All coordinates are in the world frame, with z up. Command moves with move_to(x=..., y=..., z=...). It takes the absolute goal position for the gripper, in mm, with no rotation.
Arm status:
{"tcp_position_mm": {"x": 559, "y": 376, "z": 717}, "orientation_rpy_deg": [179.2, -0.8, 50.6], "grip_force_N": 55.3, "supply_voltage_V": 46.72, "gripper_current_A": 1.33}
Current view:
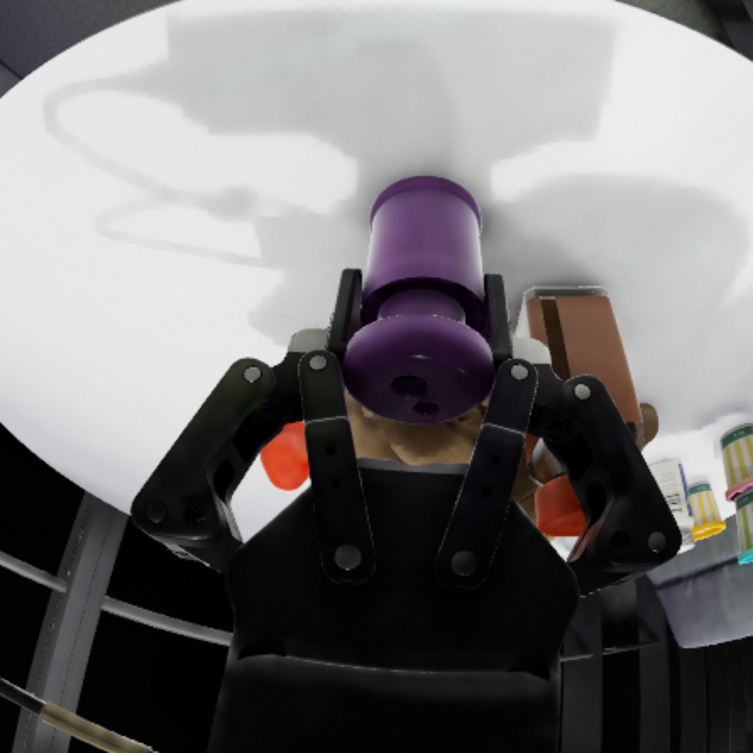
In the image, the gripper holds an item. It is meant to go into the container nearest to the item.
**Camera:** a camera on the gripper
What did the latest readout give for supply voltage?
46.72 V

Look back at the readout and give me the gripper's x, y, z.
{"x": 559, "y": 376, "z": 717}

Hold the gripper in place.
move_to(x=559, y=376, z=717)

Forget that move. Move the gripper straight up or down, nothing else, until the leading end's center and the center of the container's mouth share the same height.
move_to(x=559, y=376, z=716)
